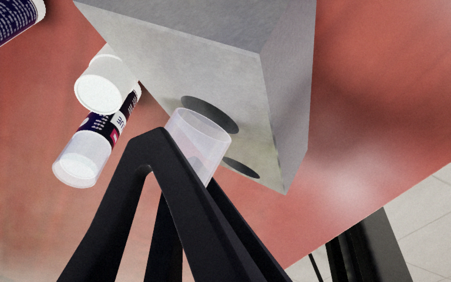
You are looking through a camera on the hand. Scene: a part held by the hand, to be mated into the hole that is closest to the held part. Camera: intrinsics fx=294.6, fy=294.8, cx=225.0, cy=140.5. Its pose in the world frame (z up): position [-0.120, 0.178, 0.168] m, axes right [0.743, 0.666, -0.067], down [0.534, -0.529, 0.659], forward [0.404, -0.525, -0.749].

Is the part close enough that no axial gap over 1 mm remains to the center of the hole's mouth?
no

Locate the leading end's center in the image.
(203, 125)

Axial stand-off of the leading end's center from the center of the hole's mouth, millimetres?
4.3 mm

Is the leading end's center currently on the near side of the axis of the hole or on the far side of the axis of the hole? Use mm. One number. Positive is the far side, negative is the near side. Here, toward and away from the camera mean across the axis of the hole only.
1.6

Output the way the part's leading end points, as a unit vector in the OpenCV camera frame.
[0.47, -0.85, 0.24]

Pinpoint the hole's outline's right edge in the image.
(237, 132)

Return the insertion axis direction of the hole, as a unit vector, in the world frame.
[0.00, 0.63, -0.77]

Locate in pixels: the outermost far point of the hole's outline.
(205, 123)

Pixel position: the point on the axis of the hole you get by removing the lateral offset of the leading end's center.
(204, 125)

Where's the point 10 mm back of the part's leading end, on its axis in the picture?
(190, 147)

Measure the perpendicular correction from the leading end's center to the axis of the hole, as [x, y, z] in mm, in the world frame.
[-0.5, 1.2, 1.0]

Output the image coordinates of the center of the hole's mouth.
(209, 115)

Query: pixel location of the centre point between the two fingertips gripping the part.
(166, 148)

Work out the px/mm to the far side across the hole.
0.8

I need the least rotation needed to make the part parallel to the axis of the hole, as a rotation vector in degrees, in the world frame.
[0, 0, 0]

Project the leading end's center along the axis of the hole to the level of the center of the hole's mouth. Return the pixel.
(208, 116)

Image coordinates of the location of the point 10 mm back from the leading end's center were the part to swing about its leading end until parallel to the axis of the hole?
(190, 147)

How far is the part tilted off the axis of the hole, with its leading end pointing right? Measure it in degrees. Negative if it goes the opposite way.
0
